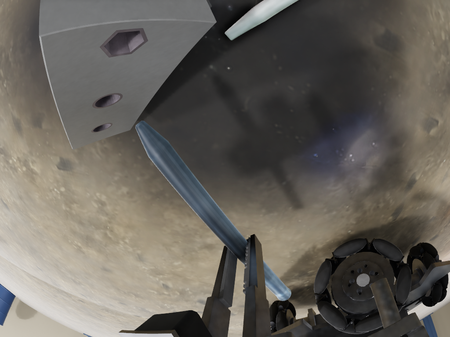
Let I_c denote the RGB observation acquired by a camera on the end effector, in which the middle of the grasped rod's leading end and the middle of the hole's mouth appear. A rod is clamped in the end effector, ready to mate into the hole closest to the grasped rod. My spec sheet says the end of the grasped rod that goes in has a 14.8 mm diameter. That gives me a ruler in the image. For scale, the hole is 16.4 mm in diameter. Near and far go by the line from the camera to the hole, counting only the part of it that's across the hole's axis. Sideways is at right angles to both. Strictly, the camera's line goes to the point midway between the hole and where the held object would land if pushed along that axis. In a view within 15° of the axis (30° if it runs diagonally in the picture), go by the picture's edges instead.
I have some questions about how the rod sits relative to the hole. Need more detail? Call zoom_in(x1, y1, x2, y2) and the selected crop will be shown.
zoom_in(50, 80, 210, 240)
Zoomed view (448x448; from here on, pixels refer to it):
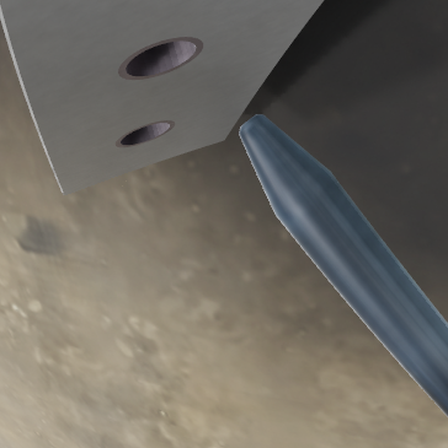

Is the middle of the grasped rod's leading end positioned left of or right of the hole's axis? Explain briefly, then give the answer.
Leading end at [248, 120], hole at [161, 59]
Gap along the axis ≈ 21.4 mm
Pushed straight in, it lands at [219, 29]
Its miss has a component of 64.6 px right
Scale that way ≈ 4.6 px/mm
Offset = 64.6 / 4.6 = 14.0 mm
Answer: Right

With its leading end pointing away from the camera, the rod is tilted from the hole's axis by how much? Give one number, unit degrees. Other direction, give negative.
-10

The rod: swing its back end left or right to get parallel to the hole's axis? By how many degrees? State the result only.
Left, 18°

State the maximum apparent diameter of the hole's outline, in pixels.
74 px

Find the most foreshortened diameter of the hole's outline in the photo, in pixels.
26 px

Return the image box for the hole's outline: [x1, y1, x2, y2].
[125, 41, 196, 76]

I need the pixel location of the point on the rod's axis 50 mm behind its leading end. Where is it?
[388, 300]

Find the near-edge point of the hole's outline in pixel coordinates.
[155, 46]

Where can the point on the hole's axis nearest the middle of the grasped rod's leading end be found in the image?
[187, 148]

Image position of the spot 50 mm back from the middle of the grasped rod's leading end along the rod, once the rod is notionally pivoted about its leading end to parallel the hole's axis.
[334, 346]
